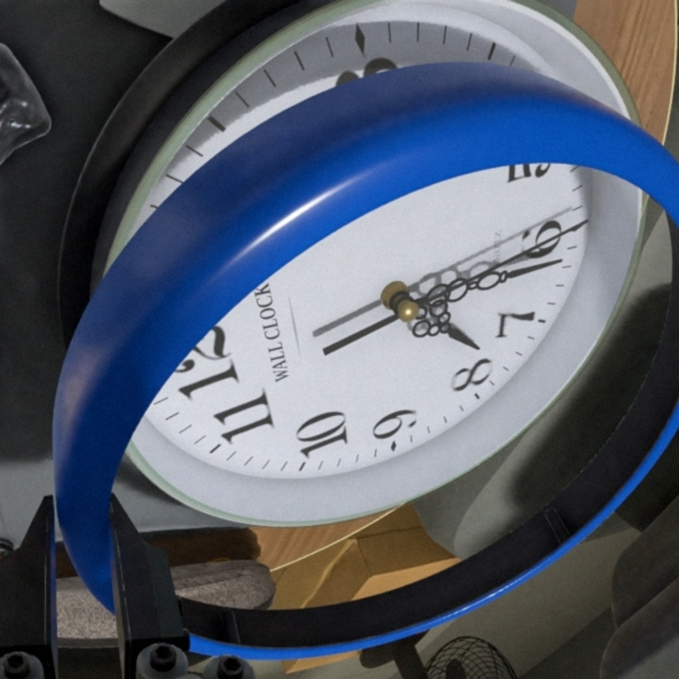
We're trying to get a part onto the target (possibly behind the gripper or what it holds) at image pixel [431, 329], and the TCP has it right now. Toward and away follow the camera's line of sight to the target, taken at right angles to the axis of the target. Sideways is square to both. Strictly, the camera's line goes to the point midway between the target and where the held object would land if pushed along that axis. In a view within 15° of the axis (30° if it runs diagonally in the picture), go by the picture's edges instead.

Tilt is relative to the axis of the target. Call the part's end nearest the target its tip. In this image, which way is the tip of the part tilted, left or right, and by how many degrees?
Right, 2 degrees

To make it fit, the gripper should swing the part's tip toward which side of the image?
Left

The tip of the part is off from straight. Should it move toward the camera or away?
toward

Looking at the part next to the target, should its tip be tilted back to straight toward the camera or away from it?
Its tip should be tilted back toward the camera.

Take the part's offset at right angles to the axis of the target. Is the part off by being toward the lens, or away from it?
Away from the lens, 19.3 mm.

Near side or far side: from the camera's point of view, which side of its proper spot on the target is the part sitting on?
Far side

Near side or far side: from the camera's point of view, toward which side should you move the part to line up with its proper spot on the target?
Near side

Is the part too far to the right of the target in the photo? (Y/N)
N
